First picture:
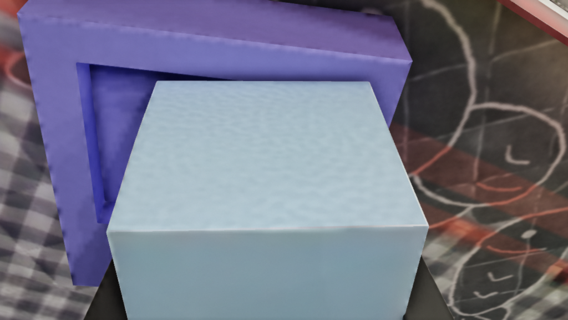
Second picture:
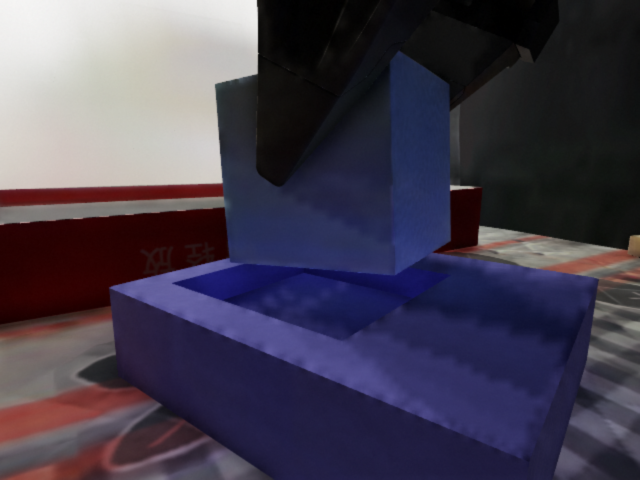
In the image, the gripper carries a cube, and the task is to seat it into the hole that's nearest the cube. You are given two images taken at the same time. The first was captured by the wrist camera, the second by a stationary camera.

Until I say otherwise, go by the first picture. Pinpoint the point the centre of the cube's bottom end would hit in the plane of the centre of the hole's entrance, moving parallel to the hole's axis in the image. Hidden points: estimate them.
(263, 159)

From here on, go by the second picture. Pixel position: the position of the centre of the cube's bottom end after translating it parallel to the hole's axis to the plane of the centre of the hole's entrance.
(346, 262)

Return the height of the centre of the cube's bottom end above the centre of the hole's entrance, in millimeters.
4.1

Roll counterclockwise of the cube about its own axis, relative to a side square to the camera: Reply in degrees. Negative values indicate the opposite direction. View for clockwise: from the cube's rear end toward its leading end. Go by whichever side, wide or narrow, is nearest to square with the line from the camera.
-28

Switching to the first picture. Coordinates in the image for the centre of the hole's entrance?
(190, 162)

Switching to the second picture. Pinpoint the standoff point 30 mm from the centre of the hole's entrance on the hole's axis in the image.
(316, 184)

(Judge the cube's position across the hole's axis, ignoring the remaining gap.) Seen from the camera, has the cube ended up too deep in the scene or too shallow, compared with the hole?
Too deep

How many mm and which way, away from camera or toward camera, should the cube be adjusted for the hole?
21.0 mm toward the camera.

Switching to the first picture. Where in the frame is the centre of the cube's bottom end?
(263, 167)

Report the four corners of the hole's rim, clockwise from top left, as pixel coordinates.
(75, 62), (305, 87), (275, 236), (97, 223)

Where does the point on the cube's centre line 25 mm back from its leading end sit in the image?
(265, 222)

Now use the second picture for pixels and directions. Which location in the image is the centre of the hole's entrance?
(316, 279)

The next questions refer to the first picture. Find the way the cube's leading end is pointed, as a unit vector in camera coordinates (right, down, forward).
[-0.05, -0.58, 0.81]

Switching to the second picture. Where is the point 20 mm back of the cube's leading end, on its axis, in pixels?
(344, 197)

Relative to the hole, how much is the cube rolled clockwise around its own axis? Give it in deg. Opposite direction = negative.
-7

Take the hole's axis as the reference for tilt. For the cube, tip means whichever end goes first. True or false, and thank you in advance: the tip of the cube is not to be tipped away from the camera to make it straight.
False

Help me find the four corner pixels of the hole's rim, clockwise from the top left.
(170, 283), (303, 248), (451, 275), (342, 341)

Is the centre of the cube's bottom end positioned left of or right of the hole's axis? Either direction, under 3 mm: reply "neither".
right

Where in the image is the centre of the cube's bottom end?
(346, 251)
